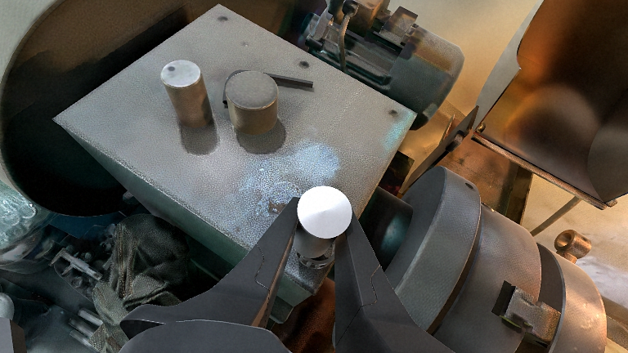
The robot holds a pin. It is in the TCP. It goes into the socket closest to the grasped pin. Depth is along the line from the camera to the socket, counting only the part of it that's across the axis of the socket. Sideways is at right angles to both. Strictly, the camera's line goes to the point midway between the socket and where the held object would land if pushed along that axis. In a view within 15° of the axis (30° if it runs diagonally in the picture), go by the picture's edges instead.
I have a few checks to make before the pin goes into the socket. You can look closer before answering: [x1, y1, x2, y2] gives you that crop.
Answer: [270, 180, 370, 280]
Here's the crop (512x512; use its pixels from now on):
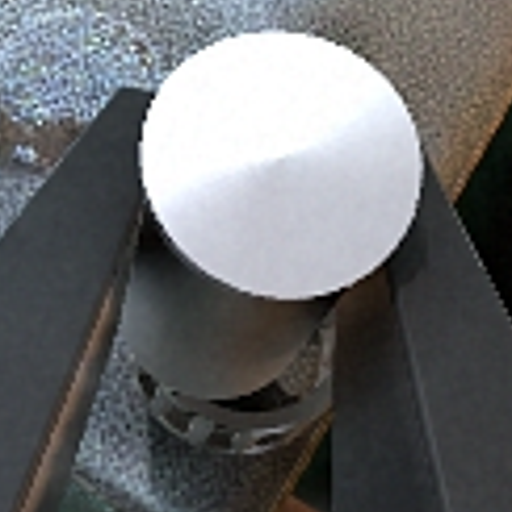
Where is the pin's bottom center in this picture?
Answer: (212, 303)
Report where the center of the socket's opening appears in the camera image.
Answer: (251, 316)
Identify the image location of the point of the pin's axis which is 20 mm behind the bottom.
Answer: (238, 250)
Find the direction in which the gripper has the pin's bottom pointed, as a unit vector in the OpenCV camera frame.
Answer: [-0.12, 0.44, 0.89]
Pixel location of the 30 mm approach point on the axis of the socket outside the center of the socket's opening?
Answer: (303, 233)
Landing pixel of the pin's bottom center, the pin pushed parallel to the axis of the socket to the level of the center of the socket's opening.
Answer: (204, 318)
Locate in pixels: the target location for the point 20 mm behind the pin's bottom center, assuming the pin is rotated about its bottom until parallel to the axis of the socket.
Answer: (242, 247)
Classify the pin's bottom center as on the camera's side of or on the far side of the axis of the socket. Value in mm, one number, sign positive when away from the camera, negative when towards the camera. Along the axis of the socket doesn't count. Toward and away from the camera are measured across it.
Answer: -2.8
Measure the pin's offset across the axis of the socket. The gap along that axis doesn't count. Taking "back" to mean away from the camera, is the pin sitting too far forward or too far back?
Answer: too far forward
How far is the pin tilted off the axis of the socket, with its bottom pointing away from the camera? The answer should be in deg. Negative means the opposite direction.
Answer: +1
